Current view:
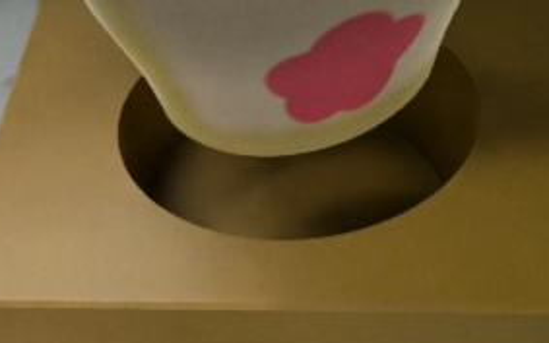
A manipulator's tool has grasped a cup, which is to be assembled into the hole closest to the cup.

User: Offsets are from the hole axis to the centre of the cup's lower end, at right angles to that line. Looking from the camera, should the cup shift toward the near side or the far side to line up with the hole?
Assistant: Near side
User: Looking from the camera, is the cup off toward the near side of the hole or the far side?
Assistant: Far side
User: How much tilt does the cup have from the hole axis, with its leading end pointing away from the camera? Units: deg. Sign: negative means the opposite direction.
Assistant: 0.0
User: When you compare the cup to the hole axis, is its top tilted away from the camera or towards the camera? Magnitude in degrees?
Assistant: 0.0°
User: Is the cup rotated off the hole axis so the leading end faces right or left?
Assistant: Right
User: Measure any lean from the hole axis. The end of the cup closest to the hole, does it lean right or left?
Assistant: It leans right.
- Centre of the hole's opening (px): [286, 109]
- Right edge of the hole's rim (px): [479, 99]
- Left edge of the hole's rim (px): [119, 117]
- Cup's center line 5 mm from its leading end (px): [286, 40]
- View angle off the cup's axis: 53.3°
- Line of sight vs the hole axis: 50.1°
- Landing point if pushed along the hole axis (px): [287, 103]
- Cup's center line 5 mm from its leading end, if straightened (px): [289, 39]
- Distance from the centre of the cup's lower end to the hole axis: 1.4 mm
